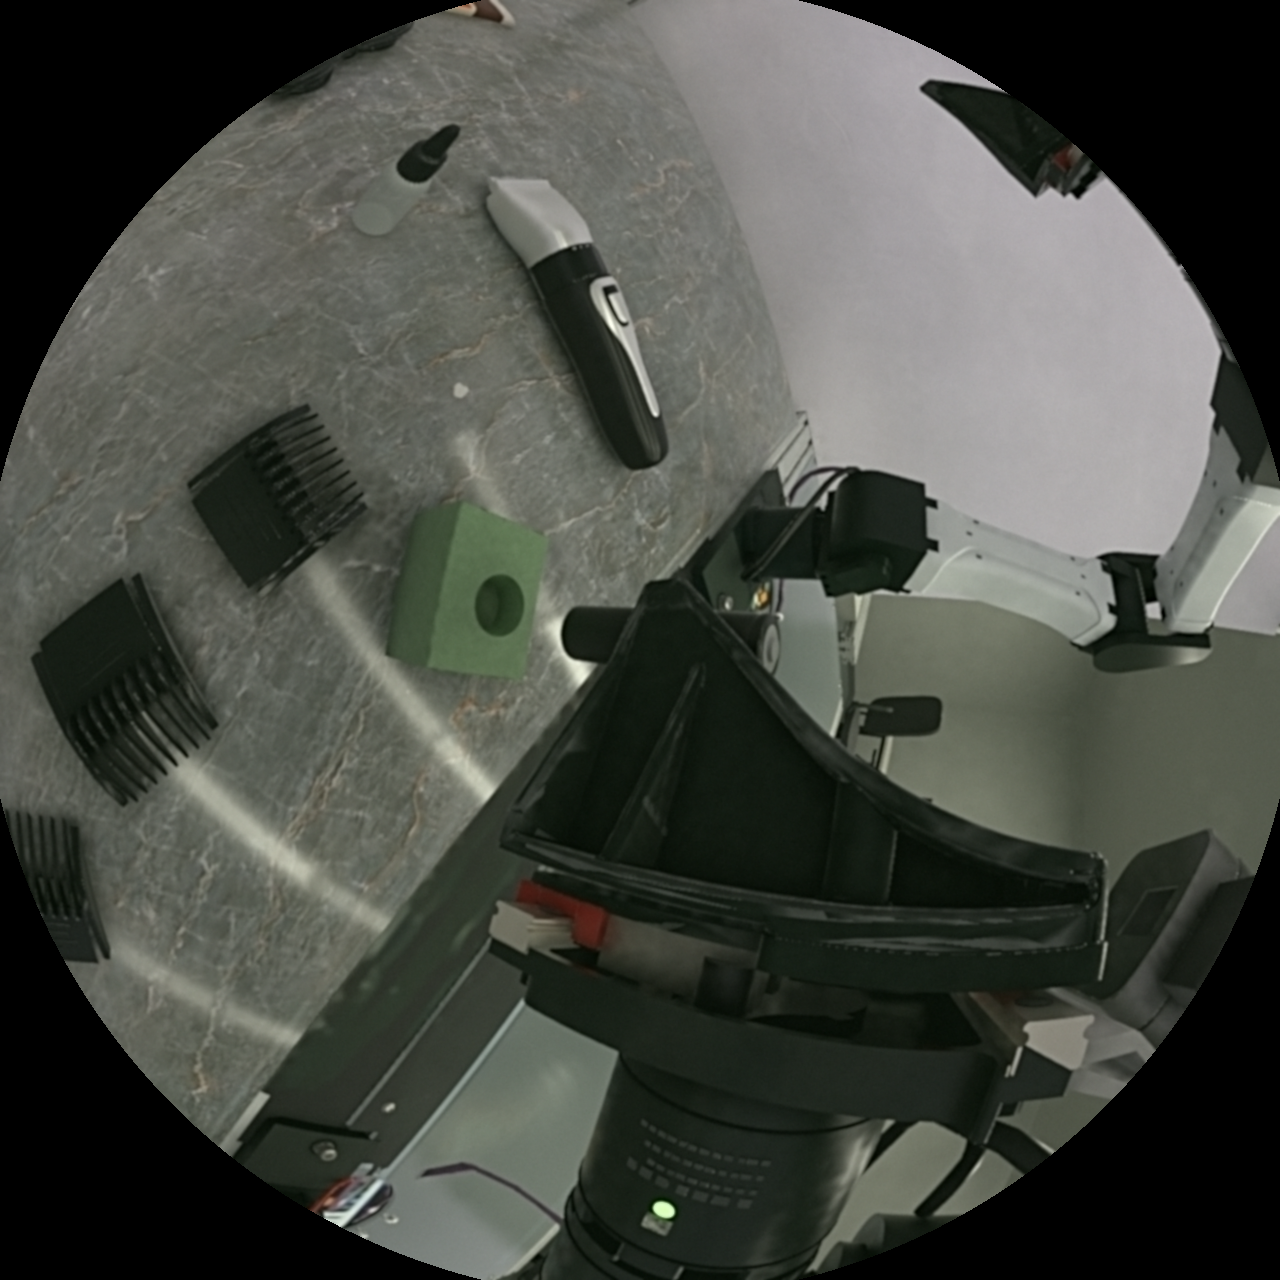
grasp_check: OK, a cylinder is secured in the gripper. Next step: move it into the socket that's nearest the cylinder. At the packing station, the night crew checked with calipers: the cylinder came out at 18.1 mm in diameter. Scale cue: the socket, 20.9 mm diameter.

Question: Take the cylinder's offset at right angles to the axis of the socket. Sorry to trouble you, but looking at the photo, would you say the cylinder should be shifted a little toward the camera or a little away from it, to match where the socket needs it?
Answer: toward

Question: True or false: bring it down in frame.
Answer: False

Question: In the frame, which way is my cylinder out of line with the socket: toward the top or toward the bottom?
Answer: bottom

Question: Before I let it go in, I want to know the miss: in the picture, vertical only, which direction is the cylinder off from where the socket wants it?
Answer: Down
